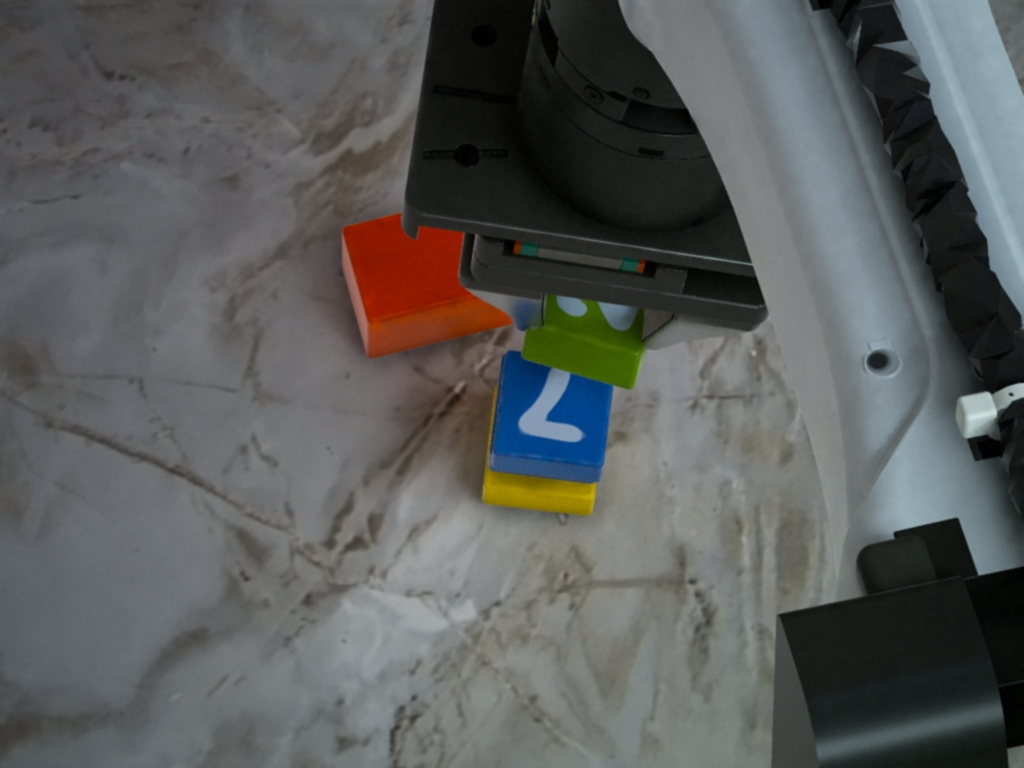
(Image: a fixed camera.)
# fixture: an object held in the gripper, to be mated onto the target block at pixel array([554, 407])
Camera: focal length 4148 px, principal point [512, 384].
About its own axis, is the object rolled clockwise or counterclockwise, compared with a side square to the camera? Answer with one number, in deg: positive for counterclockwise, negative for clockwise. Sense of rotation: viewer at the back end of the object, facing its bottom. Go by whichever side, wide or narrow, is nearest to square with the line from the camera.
-6.5
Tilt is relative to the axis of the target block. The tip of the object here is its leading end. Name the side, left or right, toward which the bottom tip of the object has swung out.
left
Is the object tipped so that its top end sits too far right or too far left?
right
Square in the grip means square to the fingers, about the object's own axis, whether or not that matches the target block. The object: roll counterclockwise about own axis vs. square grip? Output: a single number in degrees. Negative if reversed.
-10.6
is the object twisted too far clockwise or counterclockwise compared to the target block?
clockwise
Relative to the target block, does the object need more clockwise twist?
No.
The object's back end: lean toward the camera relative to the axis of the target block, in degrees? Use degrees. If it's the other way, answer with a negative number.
-23.1
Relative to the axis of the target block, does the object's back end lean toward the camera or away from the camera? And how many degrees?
Away, 23.1 deg
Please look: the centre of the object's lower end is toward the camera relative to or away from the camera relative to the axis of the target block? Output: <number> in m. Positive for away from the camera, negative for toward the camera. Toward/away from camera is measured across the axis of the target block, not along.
0.0111
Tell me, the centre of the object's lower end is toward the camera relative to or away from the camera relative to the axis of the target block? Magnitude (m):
Away, 0.0111 m
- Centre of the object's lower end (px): [590, 336]
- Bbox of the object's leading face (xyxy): [519, 280, 661, 393]
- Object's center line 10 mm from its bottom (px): [596, 308]
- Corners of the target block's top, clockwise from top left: [505, 348], [616, 361], [605, 466], [493, 453]
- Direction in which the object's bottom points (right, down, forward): [-0.12, 0.66, 0.74]
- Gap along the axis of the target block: 0.0244 m
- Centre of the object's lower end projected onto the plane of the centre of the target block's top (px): [585, 369]
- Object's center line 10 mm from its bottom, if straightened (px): [593, 322]
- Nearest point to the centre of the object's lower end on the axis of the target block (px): [559, 374]
